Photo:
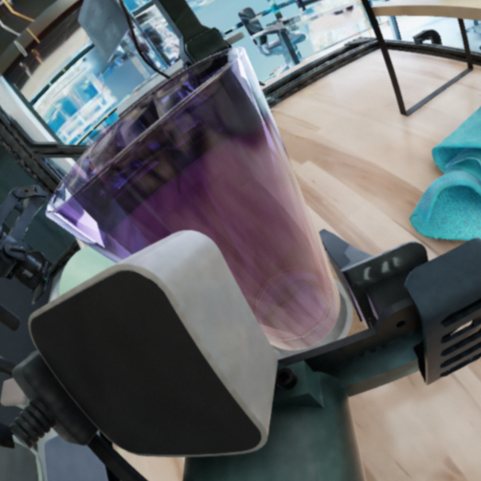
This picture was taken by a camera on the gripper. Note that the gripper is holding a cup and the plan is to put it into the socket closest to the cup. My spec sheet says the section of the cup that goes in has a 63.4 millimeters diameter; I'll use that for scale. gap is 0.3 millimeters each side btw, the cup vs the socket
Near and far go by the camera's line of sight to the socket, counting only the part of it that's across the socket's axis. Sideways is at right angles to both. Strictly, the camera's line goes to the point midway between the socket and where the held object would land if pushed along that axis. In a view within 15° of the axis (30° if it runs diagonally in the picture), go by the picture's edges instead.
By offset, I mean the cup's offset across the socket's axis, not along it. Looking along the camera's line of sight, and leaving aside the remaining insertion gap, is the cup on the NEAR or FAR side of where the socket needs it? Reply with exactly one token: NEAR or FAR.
FAR
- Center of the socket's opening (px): [303, 316]
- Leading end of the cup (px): [298, 308]
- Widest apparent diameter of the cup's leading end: 87 px
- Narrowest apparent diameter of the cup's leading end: 73 px
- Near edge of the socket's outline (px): [331, 346]
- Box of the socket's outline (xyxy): [263, 277, 346, 359]
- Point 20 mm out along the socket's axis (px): [293, 305]
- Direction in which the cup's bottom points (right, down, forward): [0.42, 0.59, 0.68]
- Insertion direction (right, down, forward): [0.42, 0.59, 0.69]
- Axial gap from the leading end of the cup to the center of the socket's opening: 0.72 cm
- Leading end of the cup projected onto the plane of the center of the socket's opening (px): [301, 312]
